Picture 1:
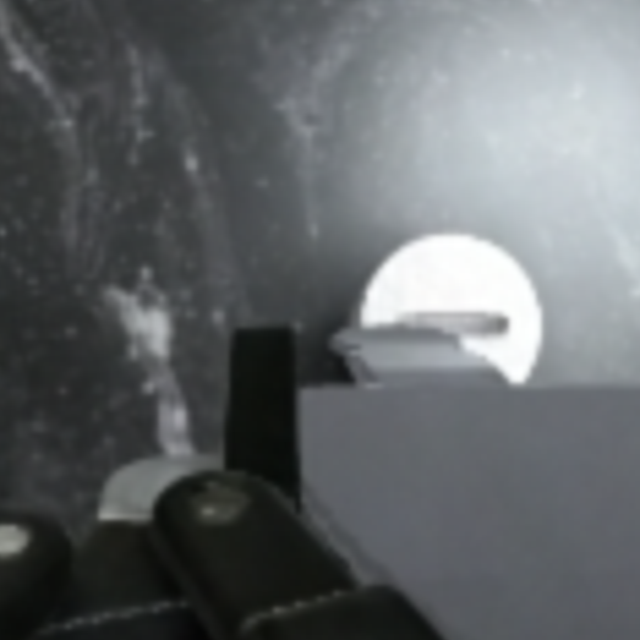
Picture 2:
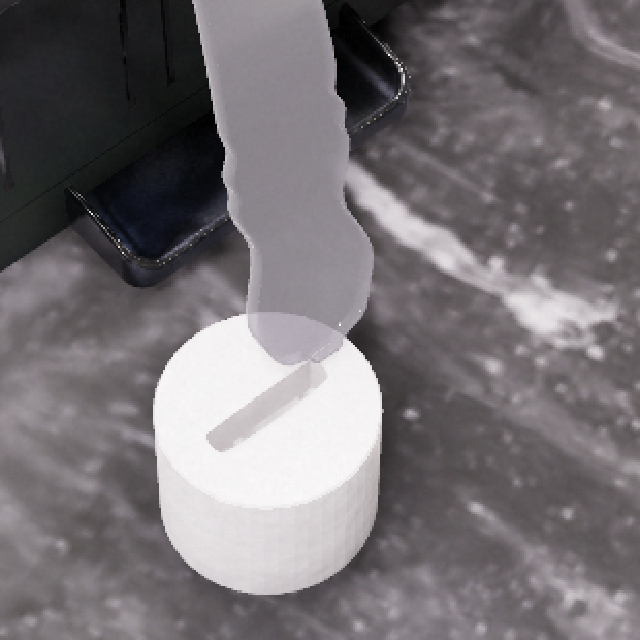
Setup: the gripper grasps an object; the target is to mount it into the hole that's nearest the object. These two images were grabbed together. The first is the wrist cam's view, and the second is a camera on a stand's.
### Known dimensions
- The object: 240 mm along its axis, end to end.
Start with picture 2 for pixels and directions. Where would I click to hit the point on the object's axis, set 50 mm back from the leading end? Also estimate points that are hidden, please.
(290, 164)
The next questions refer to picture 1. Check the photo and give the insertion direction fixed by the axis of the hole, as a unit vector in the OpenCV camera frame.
[0.00, 0.20, 0.98]
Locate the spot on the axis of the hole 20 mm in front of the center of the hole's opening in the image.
(467, 313)
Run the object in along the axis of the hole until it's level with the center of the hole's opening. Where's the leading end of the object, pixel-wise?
(387, 330)
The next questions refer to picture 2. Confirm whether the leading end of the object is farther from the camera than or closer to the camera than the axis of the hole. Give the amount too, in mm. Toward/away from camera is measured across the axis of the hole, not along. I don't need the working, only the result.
farther, 10.5 mm
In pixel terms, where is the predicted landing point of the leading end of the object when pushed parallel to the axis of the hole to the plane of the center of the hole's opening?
(325, 357)
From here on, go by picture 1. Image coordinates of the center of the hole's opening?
(452, 324)
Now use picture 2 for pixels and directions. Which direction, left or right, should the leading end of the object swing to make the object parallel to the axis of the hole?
left
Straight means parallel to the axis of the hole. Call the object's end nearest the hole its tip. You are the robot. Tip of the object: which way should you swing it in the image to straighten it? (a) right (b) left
b
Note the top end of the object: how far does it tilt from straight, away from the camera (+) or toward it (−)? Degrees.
10°
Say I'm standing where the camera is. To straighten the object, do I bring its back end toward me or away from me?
Toward
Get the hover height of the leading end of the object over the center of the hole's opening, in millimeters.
0.8 mm
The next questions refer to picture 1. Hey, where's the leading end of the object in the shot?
(387, 330)
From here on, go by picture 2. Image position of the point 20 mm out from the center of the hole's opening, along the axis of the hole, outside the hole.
(267, 349)
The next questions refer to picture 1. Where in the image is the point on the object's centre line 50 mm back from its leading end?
(416, 357)
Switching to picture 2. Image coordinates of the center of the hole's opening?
(268, 406)
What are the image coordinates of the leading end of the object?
(325, 355)
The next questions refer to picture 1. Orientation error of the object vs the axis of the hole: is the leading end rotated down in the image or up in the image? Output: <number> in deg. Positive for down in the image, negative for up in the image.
-12
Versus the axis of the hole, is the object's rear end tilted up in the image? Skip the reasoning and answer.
no
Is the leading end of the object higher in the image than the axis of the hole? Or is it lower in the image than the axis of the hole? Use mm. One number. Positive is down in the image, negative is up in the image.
1.2
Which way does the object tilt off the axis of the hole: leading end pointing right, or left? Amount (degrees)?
right, 1°
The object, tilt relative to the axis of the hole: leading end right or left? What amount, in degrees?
right, 1°
